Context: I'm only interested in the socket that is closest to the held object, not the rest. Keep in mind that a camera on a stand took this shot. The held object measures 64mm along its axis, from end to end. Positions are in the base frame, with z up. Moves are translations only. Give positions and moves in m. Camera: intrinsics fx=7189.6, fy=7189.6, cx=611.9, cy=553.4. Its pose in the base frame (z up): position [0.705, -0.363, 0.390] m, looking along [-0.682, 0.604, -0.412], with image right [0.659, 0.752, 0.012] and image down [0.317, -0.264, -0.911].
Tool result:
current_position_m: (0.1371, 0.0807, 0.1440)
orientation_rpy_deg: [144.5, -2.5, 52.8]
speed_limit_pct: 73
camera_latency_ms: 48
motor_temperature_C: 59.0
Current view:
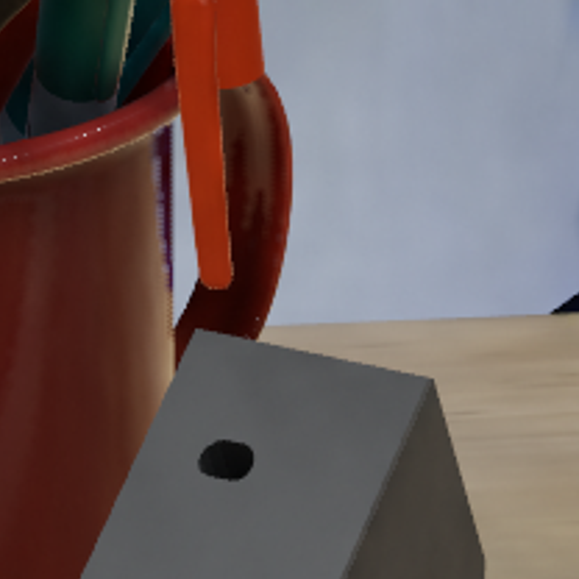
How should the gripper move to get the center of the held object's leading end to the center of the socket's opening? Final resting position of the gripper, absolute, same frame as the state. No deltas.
(0.1333, 0.0848, 0.1214)
